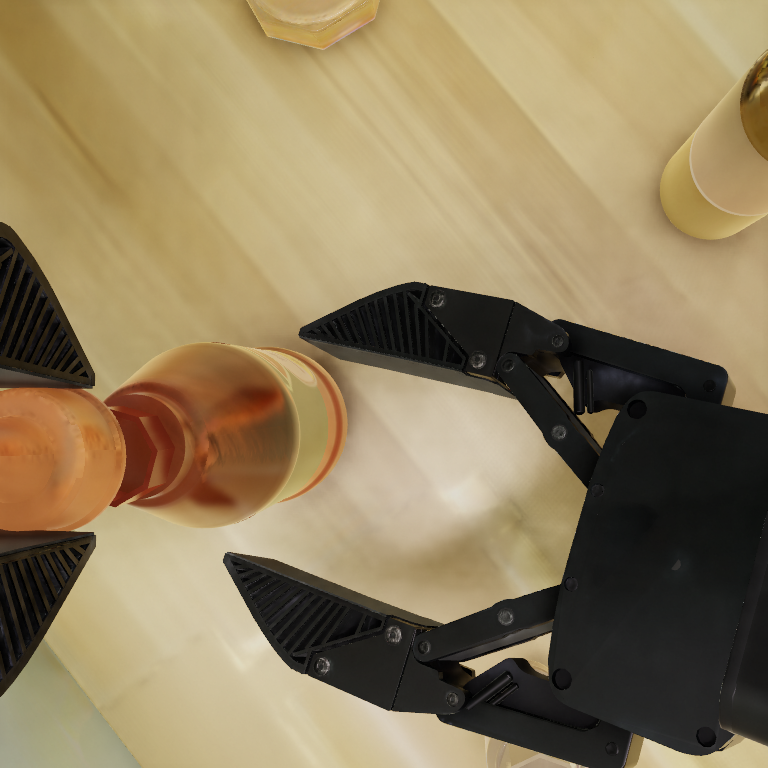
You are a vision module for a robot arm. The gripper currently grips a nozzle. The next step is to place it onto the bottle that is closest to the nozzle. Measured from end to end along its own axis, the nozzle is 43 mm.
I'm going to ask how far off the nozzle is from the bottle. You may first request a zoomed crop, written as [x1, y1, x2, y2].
[0, 310, 270, 580]
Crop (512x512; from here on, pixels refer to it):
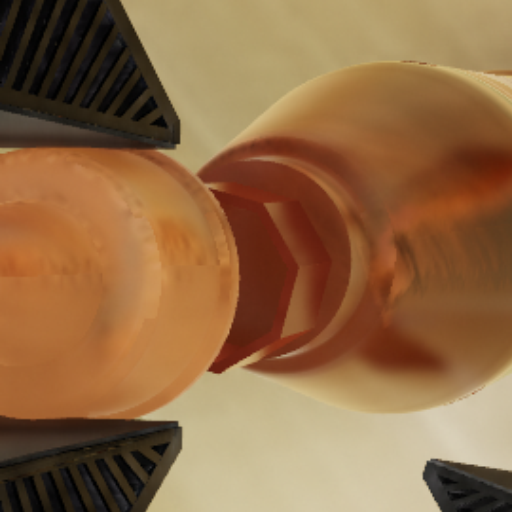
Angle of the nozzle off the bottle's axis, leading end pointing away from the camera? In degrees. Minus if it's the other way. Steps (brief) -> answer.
If it were straight, the nozzle would be seen about 25° from end-on
It's seen about 26° from end-on
Its tail end leans 26 - 25 = 1° away from the camera, so its leading end points towards the camera
Answer: -1
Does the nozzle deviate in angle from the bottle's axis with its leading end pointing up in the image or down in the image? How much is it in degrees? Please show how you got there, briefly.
Leading end at [106, 280]
20 mm back along its center line: [15, 282]
If it were straight, that would be at [20, 295]
The difference has a component of 13.9 px up in the image
At about 9.67 px/mm, that's 13.9 / 9.67 = 1.4 mm
Its tail end leans asin(1.4 / 20) = 4° that way, so its leading end points down in the image
Answer: down, 4°
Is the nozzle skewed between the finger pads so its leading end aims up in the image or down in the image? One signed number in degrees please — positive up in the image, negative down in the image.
1
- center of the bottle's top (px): [206, 279]
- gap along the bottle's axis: 28.9 mm
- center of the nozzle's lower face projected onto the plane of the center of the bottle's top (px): [204, 264]
